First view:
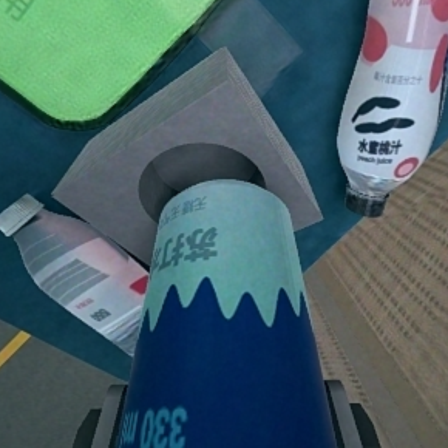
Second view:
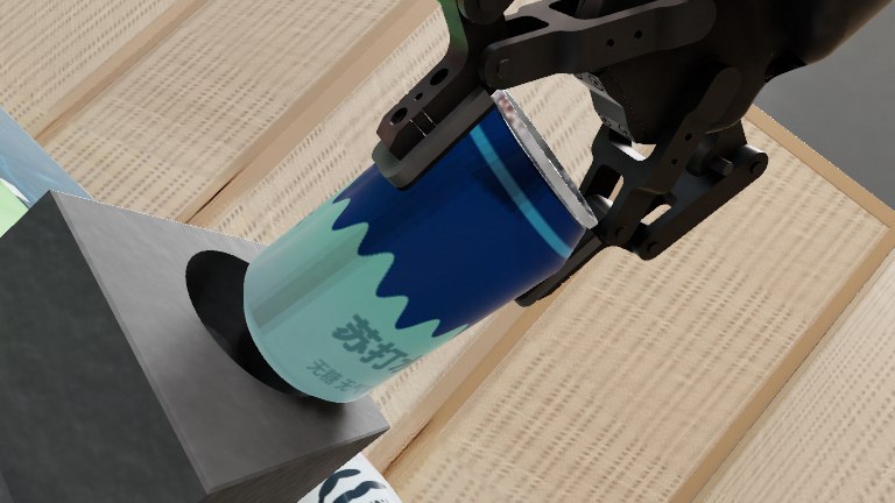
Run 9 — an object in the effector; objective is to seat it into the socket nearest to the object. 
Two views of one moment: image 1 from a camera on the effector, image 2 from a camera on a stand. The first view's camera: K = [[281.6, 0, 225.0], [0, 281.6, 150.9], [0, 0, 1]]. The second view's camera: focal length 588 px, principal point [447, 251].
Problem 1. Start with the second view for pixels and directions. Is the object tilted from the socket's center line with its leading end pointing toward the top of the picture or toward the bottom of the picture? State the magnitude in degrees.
up, 4.2°
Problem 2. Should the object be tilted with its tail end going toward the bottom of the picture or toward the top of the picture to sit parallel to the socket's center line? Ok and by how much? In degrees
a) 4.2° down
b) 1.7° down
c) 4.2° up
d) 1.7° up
c
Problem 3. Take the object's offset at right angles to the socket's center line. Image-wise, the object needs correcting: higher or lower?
Higher
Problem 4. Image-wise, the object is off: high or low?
Low
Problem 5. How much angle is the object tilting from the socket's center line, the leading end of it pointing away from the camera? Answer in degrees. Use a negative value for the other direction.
8.0
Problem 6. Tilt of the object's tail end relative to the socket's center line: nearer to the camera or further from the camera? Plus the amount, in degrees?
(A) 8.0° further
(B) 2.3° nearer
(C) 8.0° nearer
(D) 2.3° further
C
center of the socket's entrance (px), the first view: [203, 196]
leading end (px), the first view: [225, 211]
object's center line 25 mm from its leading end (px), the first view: [225, 256]
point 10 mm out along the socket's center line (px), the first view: [202, 210]
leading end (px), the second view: [298, 334]
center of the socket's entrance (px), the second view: [262, 320]
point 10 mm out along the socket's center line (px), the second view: [281, 303]
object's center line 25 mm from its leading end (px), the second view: [347, 299]
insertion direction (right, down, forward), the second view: [-0.76, 0.64, 0.15]
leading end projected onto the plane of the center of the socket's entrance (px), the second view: [287, 343]
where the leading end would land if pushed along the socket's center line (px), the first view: [225, 203]
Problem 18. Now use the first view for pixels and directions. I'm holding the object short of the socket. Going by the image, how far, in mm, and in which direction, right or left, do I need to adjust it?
12 mm, left
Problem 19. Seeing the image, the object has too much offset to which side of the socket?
The right
